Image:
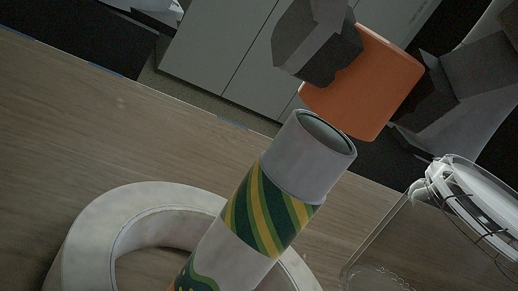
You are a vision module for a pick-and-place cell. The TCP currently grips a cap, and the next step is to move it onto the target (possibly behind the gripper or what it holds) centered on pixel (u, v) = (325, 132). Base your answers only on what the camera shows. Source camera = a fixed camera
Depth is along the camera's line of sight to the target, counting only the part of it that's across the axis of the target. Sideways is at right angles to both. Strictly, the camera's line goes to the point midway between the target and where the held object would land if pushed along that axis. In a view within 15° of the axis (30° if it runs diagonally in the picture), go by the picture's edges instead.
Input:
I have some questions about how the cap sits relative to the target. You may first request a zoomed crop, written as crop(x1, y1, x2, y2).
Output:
crop(230, 0, 440, 210)
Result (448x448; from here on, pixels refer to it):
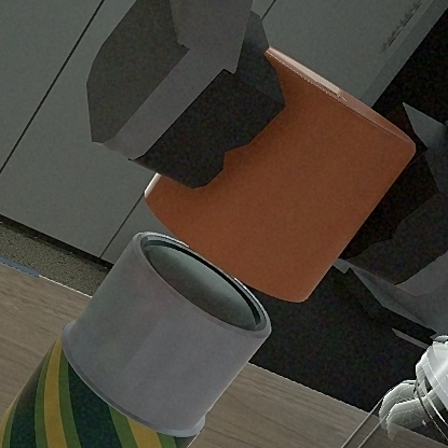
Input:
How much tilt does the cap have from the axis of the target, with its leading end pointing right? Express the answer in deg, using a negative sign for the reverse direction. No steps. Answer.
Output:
2
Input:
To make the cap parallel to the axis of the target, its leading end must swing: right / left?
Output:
left
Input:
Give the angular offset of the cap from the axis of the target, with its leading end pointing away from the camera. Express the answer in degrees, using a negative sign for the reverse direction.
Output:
-1
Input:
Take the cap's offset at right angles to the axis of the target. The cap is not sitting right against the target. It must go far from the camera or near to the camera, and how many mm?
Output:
Far from the camera, by 6.0 mm.
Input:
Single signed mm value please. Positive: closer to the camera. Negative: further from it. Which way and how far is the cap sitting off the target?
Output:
6.0
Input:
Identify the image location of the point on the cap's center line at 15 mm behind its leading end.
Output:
(289, 151)
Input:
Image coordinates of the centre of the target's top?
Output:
(203, 281)
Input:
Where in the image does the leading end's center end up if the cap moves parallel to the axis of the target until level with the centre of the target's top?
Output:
(192, 288)
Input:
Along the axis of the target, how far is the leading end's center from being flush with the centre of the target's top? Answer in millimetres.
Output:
8.2 mm
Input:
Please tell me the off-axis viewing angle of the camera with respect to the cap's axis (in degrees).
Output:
76
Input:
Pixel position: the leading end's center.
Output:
(225, 242)
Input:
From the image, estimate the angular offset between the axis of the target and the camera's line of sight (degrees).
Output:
73
